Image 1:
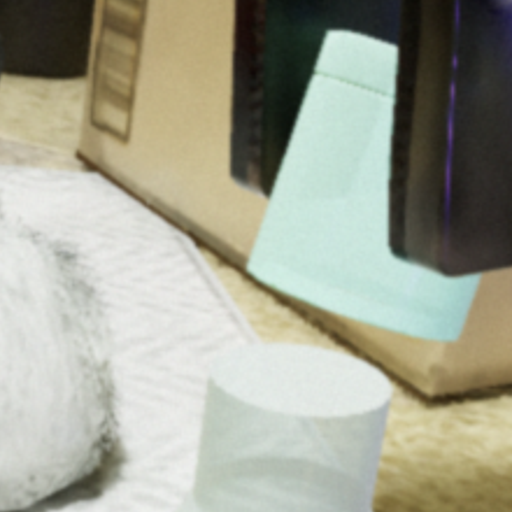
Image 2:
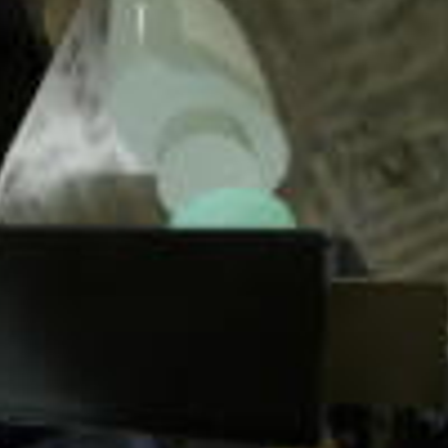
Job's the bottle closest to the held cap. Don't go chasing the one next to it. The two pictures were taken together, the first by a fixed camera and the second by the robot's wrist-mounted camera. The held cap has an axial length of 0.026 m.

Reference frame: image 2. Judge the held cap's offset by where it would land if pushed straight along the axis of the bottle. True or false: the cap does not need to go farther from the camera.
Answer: True
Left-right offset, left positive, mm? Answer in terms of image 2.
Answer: -1.9 mm
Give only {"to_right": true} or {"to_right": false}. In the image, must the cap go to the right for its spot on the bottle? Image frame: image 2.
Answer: {"to_right": false}
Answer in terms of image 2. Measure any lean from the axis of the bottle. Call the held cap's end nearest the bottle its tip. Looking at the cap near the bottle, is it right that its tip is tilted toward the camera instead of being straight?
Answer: Yes
